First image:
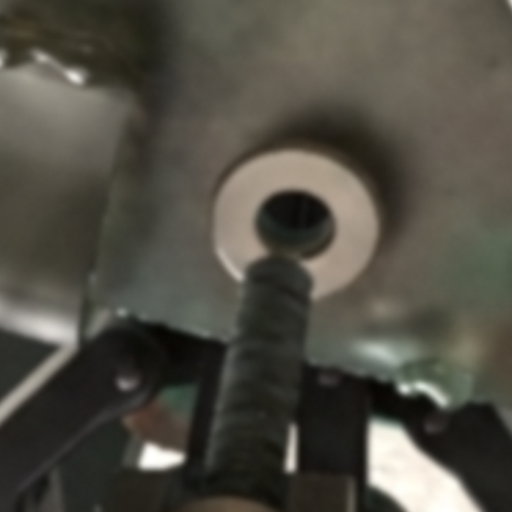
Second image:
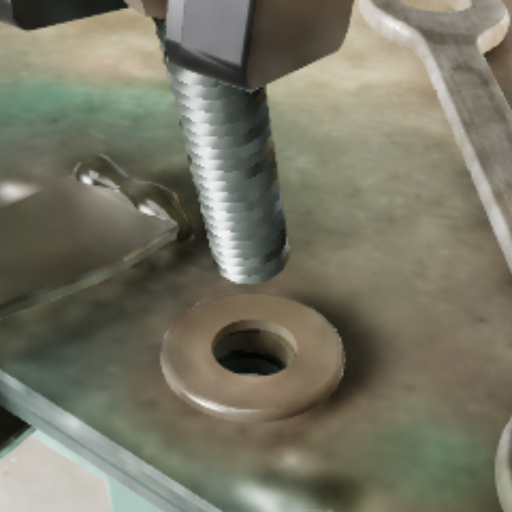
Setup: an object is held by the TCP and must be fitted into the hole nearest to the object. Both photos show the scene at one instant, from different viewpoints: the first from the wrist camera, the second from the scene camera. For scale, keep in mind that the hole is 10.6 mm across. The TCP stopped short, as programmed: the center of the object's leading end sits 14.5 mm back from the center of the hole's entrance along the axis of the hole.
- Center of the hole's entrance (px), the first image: (295, 226)
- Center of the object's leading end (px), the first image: (278, 277)
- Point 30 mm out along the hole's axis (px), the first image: (269, 340)
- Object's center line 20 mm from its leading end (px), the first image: (258, 397)
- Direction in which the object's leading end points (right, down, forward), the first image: [0.09, -0.58, 0.81]
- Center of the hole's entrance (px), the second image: (254, 347)
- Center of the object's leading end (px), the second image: (252, 258)
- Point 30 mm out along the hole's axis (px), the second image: (259, 147)
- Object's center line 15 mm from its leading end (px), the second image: (235, 171)
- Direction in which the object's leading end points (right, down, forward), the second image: [-0.05, 0.51, 0.86]
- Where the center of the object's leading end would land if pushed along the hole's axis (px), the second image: (250, 345)
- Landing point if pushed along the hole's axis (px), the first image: (290, 225)
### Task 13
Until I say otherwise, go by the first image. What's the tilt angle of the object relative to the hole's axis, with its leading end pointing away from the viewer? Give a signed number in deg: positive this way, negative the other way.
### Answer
-16
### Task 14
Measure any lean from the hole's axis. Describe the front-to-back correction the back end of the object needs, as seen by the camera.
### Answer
Leaning toward the camera
